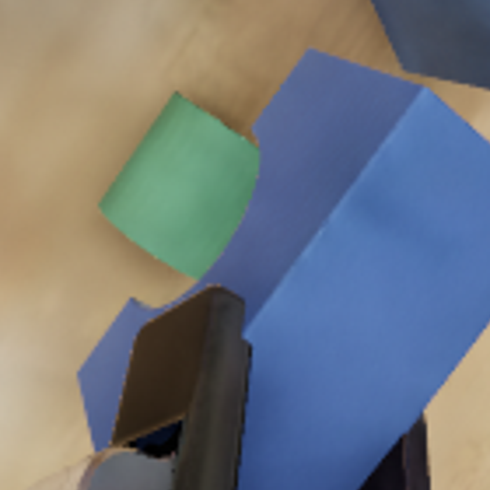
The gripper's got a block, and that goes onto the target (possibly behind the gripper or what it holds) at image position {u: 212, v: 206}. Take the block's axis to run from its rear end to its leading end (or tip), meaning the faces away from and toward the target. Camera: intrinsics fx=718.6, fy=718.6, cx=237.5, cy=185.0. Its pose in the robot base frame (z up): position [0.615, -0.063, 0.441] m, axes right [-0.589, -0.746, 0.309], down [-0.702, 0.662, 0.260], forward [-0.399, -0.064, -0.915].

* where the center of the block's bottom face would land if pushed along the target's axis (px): [212, 206]
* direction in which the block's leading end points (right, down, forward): [-0.33, -0.31, 0.89]
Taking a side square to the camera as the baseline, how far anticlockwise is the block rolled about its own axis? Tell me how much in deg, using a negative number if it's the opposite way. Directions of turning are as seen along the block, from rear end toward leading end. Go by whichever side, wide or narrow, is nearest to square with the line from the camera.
14.6
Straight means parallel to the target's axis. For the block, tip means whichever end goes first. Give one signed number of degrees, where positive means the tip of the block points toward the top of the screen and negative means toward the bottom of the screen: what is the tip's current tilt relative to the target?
3.3
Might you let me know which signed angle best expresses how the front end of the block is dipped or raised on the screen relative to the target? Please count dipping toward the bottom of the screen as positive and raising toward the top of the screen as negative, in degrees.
-3.3°
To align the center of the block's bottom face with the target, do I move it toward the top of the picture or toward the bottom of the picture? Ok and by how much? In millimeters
0.1 mm up
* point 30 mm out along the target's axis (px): [253, 248]
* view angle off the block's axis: 32.3°
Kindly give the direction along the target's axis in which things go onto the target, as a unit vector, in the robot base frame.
[0.00, 0.00, -1.00]
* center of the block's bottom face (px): [261, 257]
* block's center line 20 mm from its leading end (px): [302, 304]
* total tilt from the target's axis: 3.5°
